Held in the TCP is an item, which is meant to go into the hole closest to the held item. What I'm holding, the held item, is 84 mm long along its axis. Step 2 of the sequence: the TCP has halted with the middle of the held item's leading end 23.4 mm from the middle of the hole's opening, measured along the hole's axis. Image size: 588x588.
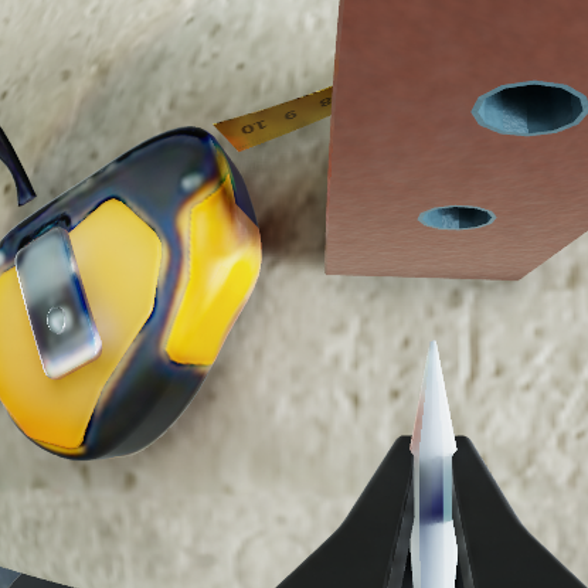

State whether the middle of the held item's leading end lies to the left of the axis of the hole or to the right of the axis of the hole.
left
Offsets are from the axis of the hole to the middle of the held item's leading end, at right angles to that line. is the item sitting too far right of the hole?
no
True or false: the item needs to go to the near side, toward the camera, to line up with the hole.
False
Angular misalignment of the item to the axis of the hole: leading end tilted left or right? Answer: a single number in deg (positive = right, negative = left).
1
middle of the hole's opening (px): [457, 218]
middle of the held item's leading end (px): [432, 341]
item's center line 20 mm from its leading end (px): [433, 464]
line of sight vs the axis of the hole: 72°
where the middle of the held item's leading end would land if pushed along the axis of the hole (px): [432, 205]
